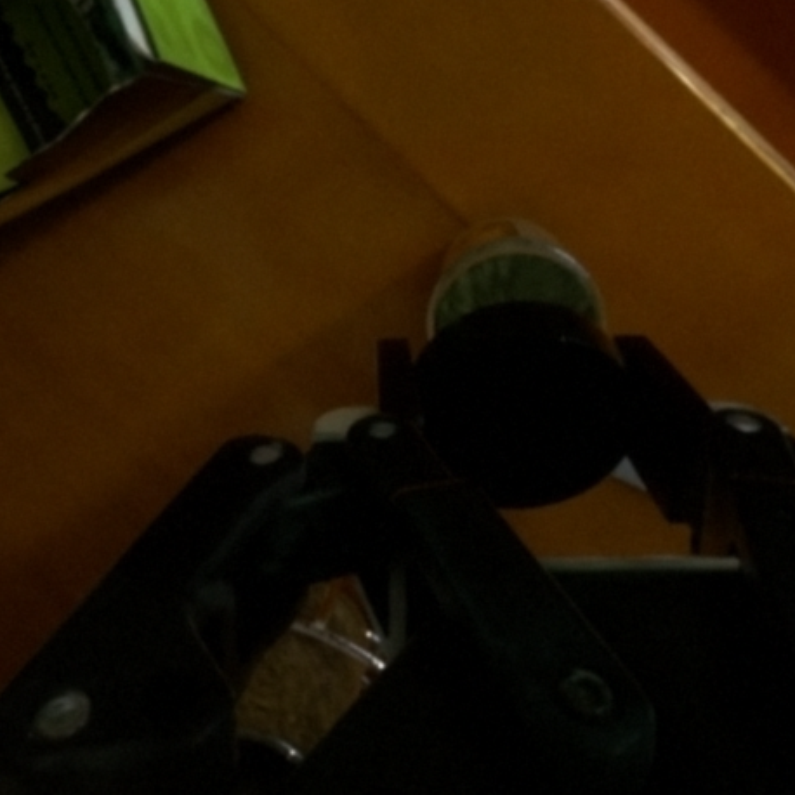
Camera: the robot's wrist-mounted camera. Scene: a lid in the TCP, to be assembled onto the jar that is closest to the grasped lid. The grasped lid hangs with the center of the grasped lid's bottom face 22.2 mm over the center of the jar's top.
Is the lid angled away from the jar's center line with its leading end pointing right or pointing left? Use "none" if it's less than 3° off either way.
Left
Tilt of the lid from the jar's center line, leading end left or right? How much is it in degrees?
Left, 8°
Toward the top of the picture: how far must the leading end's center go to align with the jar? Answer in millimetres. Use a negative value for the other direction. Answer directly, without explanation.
8.3
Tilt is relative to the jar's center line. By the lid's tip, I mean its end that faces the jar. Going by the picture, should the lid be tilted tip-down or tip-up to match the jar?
tip-down
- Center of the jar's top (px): [516, 329]
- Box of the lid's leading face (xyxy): [408, 300, 623, 469]
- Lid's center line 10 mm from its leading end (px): [523, 422]
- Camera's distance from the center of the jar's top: 18.8 cm
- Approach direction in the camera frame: [0.15, -0.11, 0.98]
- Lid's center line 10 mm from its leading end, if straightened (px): [516, 404]
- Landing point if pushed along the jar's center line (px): [510, 363]
